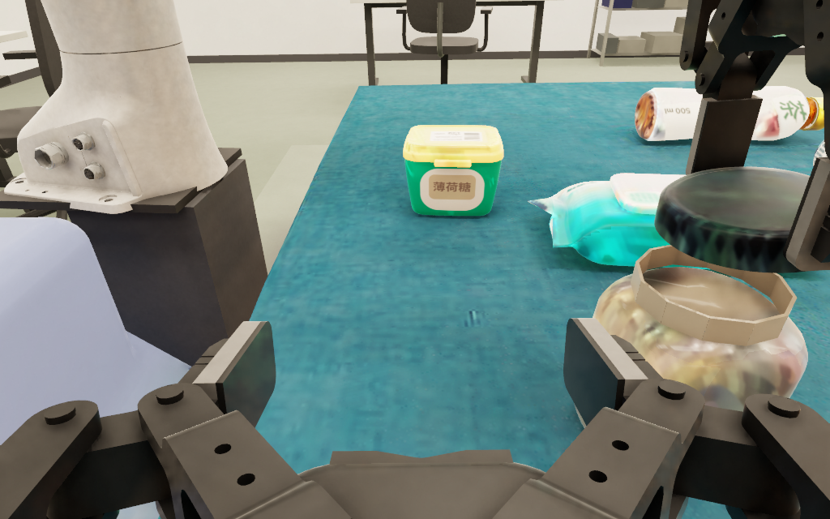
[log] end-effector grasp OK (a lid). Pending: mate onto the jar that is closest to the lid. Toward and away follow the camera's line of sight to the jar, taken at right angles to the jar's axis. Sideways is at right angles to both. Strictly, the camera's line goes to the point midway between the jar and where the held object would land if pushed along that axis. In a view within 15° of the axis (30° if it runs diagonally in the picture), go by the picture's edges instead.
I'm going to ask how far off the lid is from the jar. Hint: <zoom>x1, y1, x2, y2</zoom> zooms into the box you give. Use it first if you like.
<zoom>550, 130, 830, 410</zoom>
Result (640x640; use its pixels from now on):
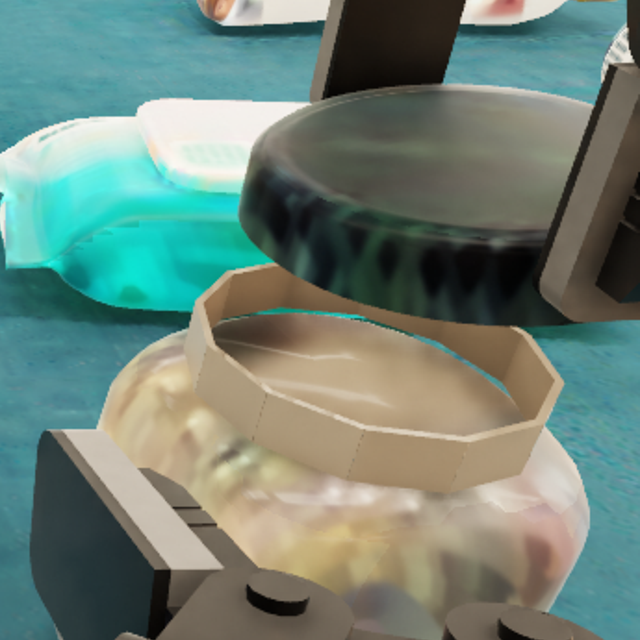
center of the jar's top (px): [370, 339]
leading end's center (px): [445, 226]
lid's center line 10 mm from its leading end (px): [459, 175]
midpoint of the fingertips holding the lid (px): [473, 193]
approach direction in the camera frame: [0.01, 0.85, 0.52]
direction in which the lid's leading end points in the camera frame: [0.10, 0.85, 0.52]
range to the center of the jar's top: 25.3 cm
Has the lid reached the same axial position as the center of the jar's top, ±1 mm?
no
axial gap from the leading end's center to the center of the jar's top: 23.9 mm
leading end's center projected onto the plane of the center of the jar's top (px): [404, 337]
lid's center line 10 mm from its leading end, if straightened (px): [464, 175]
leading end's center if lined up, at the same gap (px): [409, 227]
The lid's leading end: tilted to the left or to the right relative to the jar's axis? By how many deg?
4° right
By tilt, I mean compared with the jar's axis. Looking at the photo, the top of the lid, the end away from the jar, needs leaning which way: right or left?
right
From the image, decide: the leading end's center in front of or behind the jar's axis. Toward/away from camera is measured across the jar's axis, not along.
behind
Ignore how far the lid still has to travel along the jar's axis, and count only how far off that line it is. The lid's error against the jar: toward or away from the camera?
Away
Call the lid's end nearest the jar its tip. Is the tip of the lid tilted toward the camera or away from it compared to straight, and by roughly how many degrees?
Away from the camera, 3°
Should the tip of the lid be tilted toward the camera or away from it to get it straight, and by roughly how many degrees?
Toward the camera, 3°
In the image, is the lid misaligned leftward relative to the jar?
No
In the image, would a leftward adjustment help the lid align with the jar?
Yes
